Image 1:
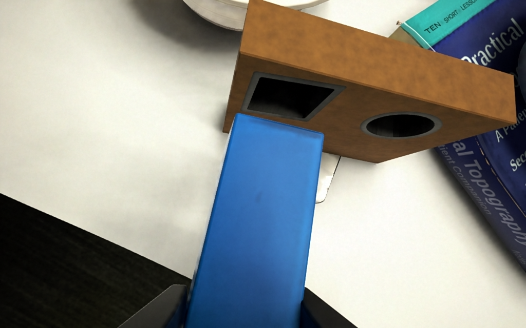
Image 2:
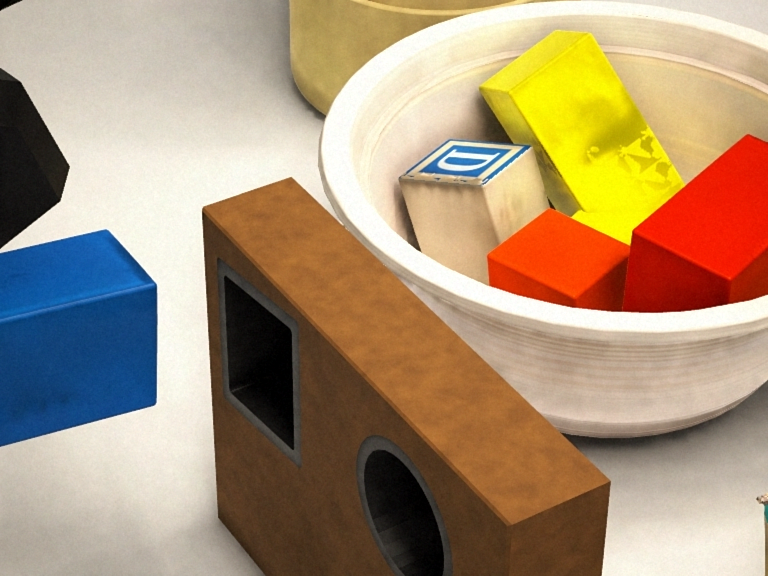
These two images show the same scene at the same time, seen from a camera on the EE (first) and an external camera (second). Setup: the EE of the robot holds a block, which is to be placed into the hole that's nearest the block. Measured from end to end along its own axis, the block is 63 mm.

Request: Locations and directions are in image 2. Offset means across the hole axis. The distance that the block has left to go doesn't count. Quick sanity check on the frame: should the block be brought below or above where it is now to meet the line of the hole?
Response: Below

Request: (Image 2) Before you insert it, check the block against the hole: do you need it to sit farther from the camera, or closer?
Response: Farther

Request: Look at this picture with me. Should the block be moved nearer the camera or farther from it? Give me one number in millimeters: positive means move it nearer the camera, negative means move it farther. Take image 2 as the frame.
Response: -4.9 mm

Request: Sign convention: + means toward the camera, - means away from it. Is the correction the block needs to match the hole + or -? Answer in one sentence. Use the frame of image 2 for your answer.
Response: The correction is -.

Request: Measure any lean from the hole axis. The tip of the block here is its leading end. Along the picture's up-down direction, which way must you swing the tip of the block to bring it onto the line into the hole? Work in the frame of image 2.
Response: Upward

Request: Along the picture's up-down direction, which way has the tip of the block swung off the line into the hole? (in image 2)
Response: Downward
